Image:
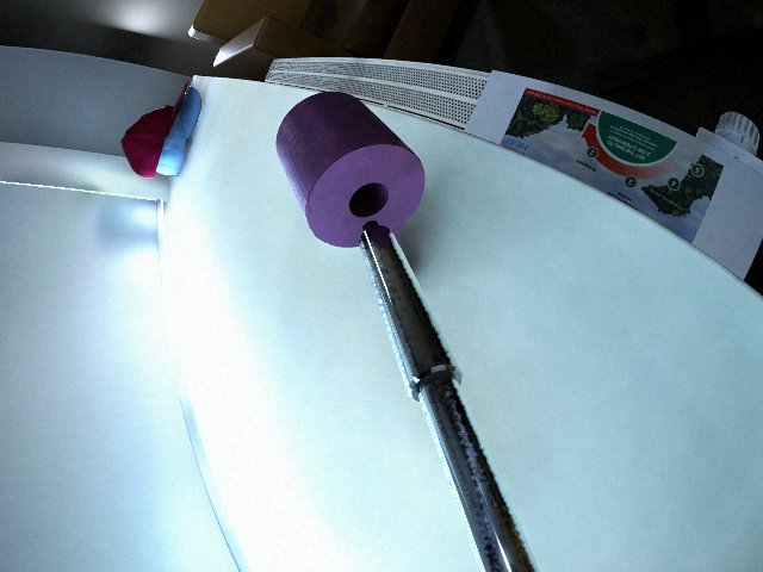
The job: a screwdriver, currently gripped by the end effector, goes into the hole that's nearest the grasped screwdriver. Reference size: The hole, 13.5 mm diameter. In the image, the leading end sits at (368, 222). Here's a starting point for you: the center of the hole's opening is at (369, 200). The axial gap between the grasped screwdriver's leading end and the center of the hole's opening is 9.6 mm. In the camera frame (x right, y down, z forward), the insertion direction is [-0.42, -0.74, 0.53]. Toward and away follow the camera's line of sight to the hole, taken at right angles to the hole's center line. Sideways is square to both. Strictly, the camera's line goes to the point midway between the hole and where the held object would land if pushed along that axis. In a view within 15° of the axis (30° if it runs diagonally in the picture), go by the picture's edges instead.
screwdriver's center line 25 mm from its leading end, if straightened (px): (409, 286)
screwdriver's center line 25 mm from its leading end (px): (388, 269)
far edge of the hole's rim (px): (376, 212)
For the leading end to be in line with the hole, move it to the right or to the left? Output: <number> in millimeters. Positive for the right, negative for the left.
3.7
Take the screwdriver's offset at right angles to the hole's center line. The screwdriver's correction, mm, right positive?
3.7 mm
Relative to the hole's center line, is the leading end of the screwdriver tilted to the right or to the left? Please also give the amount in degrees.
right, 3.9°
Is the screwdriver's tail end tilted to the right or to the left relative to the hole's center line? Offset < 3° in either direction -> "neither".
left
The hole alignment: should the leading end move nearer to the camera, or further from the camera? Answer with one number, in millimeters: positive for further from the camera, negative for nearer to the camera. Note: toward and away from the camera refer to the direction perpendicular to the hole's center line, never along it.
2.2
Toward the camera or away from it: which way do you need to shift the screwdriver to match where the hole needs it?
Away
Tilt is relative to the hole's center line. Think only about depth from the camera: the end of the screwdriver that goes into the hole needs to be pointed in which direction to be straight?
Toward the camera
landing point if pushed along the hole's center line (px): (356, 202)
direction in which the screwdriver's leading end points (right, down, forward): [-0.21, -0.58, 0.78]
